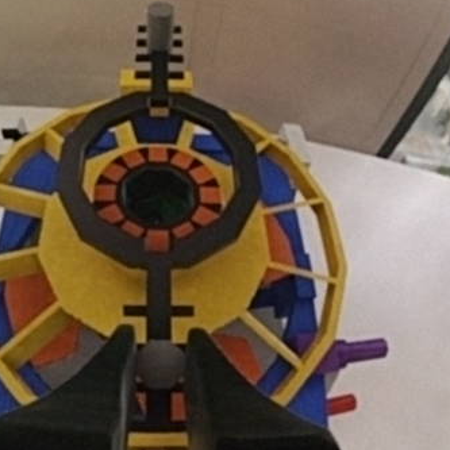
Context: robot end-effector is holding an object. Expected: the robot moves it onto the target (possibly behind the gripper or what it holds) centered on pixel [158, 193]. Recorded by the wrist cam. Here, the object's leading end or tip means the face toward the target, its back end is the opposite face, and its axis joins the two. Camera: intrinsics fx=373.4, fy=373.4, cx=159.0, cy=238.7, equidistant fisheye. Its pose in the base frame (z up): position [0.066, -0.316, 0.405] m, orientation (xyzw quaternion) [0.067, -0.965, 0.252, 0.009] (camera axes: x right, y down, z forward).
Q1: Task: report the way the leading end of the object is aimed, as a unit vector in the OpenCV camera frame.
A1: [-0.02, 0.38, 0.93]
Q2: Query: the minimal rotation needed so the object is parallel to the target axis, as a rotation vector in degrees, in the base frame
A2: [7, -1, 0]
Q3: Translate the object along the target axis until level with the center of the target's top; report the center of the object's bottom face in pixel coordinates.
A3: x=157, y=194
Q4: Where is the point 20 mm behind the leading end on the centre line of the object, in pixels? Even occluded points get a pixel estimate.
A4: x=160, y=147
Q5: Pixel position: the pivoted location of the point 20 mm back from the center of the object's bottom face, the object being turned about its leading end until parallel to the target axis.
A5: x=161, y=142
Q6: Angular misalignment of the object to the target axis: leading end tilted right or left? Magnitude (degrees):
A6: 1° right
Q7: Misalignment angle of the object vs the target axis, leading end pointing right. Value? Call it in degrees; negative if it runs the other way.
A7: 1
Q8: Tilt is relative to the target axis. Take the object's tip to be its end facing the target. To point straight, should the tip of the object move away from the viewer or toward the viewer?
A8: toward
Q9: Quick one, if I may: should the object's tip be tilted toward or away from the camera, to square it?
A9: Toward
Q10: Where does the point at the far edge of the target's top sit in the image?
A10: x=162, y=145
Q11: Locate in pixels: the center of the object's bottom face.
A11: x=158, y=174
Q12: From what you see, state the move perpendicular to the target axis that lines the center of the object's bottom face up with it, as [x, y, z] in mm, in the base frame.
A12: [-0.3, -0.7, 0.0]
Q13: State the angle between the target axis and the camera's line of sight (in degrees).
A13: 36
